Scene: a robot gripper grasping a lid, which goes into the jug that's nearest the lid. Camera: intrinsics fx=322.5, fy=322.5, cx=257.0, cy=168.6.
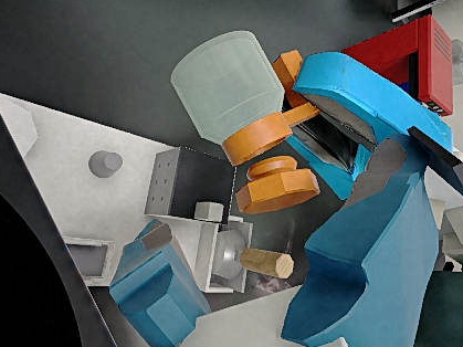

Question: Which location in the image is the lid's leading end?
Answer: (270, 165)
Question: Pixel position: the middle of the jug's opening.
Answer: (262, 150)
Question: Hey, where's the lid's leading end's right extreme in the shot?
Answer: (294, 158)
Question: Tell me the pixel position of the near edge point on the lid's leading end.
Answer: (268, 158)
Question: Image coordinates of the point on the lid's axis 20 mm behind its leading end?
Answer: (279, 197)
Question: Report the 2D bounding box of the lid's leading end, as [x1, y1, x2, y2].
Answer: [246, 155, 294, 174]
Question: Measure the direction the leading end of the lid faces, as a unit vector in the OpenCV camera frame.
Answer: [-0.24, -0.93, 0.28]
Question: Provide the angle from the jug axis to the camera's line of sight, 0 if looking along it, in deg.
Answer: 85.9 degrees
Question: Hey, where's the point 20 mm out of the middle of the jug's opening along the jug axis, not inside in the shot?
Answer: (279, 180)
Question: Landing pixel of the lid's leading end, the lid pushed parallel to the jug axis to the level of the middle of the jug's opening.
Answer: (262, 150)
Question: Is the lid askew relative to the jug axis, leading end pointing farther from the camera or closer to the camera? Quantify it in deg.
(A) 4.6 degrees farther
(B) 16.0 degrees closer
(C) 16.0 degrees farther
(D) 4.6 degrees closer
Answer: C
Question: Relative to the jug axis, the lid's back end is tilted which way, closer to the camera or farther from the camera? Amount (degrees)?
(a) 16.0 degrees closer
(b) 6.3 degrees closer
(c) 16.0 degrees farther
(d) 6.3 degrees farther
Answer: a
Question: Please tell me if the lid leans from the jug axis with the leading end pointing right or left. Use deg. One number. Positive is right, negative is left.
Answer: 13.0
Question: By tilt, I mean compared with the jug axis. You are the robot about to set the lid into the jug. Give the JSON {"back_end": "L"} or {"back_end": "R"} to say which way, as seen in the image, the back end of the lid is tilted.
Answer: {"back_end": "L"}
